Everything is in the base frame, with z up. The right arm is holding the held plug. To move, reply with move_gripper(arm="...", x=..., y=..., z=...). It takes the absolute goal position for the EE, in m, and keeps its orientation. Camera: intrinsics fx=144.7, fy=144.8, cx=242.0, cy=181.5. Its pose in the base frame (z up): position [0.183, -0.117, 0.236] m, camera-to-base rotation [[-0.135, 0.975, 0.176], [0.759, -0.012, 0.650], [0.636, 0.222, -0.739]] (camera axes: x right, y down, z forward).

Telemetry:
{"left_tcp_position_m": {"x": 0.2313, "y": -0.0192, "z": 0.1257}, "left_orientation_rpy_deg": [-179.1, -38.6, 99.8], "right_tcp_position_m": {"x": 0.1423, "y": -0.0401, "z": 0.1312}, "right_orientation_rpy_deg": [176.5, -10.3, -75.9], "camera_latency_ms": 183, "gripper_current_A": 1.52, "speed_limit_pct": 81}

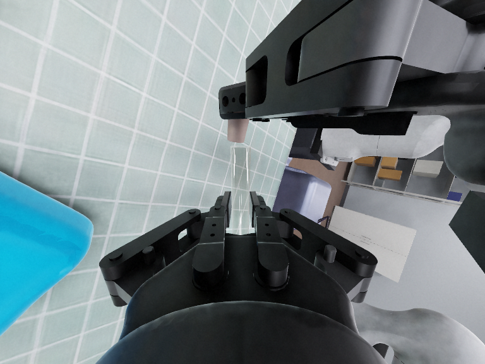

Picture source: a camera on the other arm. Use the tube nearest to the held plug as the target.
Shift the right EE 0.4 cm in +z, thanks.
move_gripper(arm="right", x=0.1423, y=-0.0401, z=0.1352)
